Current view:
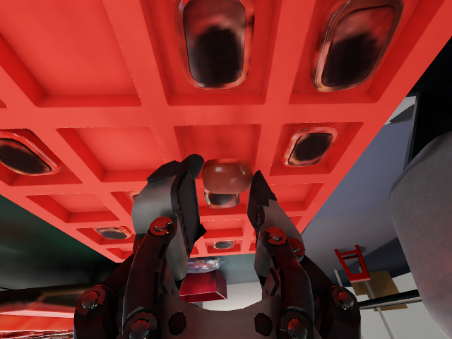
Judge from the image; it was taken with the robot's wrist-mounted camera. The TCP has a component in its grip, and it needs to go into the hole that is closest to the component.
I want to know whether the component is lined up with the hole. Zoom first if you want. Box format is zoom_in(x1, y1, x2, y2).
zoom_in(130, 70, 320, 260)
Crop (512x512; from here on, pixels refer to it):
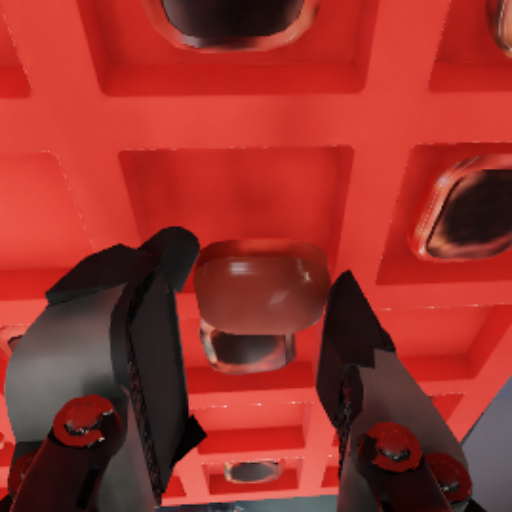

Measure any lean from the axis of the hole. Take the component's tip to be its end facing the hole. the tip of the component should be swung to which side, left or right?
left

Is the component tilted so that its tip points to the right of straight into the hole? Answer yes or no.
yes

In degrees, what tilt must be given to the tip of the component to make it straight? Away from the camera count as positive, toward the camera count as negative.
+8°

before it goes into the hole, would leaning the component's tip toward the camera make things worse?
yes

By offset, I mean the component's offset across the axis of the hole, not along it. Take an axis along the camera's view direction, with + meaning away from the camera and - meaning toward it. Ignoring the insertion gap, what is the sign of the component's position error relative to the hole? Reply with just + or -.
+
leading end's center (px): (261, 275)
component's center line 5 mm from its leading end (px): (261, 292)
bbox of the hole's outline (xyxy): [116, 141, 359, 298]
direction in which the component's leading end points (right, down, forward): [0.00, -0.86, 0.51]
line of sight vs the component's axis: 60 degrees
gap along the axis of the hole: 8 mm
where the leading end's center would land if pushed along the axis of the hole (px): (259, 253)
